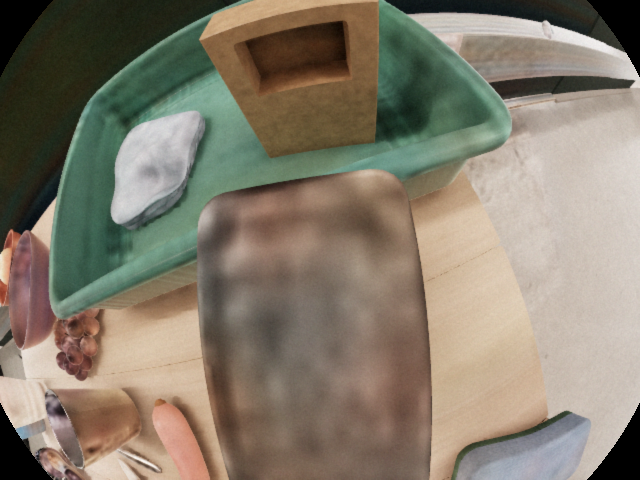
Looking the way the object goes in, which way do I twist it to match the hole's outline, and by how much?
Counterclockwise, 2°
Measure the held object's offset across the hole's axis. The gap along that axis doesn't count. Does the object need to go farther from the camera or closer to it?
Farther from the camera, by 4 mm.
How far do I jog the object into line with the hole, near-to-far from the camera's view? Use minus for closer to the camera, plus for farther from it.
+4 mm
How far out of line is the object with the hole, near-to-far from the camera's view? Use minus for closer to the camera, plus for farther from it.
-4 mm
